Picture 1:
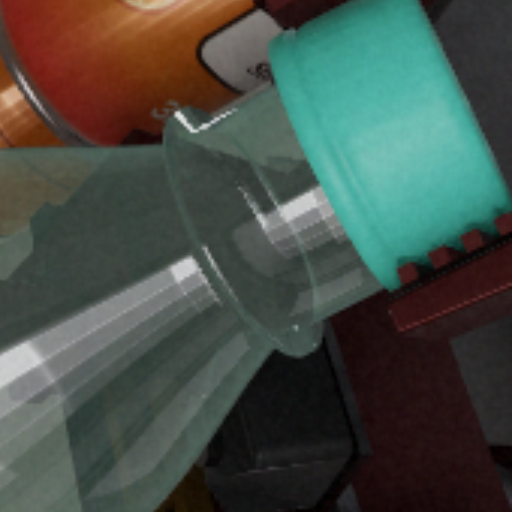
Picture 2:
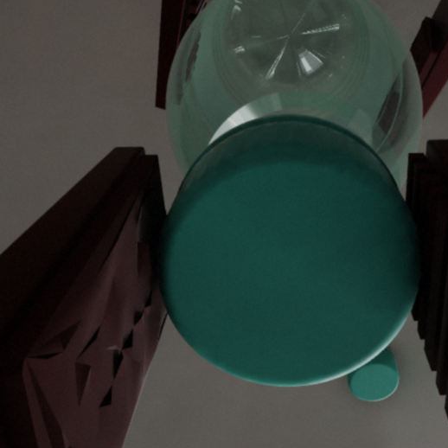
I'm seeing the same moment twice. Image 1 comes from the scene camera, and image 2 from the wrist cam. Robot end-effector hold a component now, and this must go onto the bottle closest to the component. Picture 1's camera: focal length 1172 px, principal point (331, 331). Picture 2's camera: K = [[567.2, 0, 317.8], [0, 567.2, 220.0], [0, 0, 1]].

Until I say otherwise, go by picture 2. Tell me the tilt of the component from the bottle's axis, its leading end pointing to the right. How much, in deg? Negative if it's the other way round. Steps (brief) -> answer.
Leading end at (289, 227)
10 mm back along its center line: (290, 254)
If it were straight, that would be at (290, 261)
The difference has a component of 0.4 px to the right
At about 7.67 px/mm, that's 0.4 / 7.67 = 0.1 mm
Its back end leans asin(0.1 / 10) = 1° that way, so its leading end points to the left
Final answer: -1
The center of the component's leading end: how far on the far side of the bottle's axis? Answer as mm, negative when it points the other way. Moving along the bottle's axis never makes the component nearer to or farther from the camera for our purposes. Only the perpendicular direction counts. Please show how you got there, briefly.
Picture 2: leading end at (289, 227), bottle at (300, 192)
Picture 1: leading end at (335, 166), bottle at (255, 227)
Let g be the gap along the axis, d the offset away from picture 2's camera, and s the offset to the right in picture 2
s ≈ -1.8 mm
In picture 2 it looks 5.0 mm out along the axis: 0.39 g + 0.92 d + 0.02 s = 5.0
In picture 1 it looks 11.9 mm out along the axis: 0.95 g - 0.29 d - 0.09 s = 11.9
Solving: g = 12.4 mm, d = 0.2 mm
Final answer: 0.2
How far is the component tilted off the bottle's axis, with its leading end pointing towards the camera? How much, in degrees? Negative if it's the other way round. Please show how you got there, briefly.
If it were straight, the component would be seen about 26° from end-on
It's seen about 21° from end-on
Its back end leans 26 - 21 = 5° nearer to the camera, so its leading end points further from the camera
Final answer: -5
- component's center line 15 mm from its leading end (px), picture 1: (448, 109)
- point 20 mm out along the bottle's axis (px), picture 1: (397, 150)
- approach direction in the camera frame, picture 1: [-0.86, 0.43, 0.29]
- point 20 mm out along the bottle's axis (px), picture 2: (303, 249)
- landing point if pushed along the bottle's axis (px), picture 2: (289, 194)
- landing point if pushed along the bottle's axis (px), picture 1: (248, 214)
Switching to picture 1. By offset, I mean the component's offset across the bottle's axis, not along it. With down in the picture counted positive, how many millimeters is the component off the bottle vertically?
-1.8 mm
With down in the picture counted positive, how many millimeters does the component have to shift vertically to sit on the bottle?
1.8 mm
